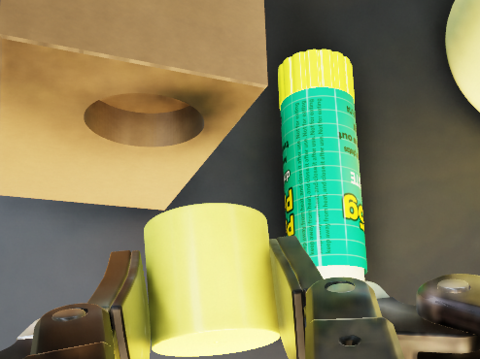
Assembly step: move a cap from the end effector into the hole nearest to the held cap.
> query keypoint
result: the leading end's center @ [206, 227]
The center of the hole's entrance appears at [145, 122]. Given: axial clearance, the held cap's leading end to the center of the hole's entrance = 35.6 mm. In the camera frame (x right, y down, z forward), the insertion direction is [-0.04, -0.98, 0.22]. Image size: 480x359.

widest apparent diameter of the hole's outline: 121 px
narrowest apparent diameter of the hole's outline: 53 px
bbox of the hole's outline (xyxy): [83, 93, 204, 147]
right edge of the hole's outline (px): [204, 124]
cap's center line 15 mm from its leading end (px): [211, 286]
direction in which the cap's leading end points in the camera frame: [-0.12, -0.95, 0.29]
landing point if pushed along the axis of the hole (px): [203, 96]
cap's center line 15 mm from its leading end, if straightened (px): [207, 287]
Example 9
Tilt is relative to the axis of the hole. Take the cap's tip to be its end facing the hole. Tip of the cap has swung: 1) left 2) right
1
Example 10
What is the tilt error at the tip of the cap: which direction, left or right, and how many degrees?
Left, 3°
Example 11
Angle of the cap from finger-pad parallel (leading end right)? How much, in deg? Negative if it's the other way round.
1
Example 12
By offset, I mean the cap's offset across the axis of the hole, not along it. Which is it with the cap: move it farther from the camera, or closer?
Move it farther from the camera, 16 mm.
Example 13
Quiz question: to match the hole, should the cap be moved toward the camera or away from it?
Away from it
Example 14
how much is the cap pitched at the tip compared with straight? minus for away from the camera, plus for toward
-5°
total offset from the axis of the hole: 22 mm
